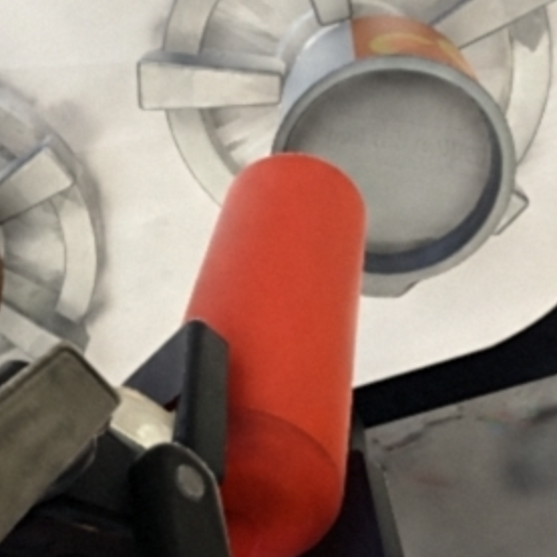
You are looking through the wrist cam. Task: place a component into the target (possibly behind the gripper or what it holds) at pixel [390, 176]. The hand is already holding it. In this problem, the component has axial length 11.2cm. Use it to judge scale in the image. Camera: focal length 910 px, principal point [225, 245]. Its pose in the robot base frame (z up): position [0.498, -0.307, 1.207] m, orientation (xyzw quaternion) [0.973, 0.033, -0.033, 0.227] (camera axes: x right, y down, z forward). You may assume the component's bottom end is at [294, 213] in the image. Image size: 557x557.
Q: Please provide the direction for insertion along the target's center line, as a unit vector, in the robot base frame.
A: [0.00, 0.00, -1.00]
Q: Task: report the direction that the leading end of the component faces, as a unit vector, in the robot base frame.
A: [0.09, 0.16, -0.98]
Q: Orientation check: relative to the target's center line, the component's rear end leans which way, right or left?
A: Left
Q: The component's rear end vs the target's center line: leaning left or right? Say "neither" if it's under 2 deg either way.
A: Left
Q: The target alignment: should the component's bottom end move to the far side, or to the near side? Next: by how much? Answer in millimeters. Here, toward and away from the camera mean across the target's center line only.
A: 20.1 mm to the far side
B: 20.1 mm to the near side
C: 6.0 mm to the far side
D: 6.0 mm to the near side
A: C
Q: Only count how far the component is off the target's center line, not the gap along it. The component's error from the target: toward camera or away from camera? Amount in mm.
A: Toward camera, 6.0 mm.
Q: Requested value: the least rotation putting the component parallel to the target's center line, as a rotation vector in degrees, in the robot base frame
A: [-9, 5, 0]
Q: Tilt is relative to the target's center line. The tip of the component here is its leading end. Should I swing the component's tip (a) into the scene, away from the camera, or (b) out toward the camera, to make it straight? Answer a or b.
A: a
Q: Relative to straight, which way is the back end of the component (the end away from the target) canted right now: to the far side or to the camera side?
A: Far side
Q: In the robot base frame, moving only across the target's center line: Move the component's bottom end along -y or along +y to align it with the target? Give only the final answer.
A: -y
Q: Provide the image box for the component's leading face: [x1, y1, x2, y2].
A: [224, 150, 366, 270]
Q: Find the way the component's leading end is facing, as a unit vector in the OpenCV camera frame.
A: [0.18, -0.56, 0.81]
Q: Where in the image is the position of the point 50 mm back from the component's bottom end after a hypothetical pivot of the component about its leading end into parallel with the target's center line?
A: [292, 320]
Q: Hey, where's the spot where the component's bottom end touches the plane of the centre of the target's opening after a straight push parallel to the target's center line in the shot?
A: [295, 166]
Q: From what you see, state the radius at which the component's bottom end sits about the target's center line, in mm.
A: 25.5 mm
